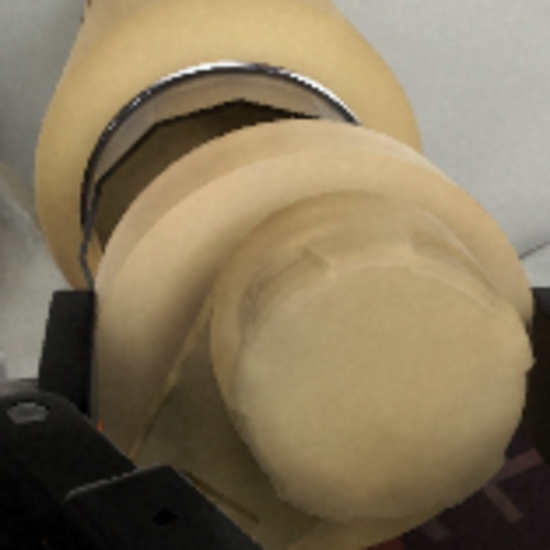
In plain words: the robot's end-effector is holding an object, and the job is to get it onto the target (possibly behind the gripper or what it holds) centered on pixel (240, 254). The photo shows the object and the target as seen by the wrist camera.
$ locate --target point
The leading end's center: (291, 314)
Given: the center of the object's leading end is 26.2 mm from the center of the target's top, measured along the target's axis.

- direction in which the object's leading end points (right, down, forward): [-0.05, -0.29, 0.95]
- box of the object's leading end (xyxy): [92, 119, 490, 488]
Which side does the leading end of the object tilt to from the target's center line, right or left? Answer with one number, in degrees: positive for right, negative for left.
-4
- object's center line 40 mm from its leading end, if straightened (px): (324, 447)
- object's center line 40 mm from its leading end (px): (346, 437)
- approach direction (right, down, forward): [0.02, -0.33, 0.94]
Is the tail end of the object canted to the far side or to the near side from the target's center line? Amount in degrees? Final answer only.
near side, 1°
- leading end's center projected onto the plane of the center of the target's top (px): (276, 254)
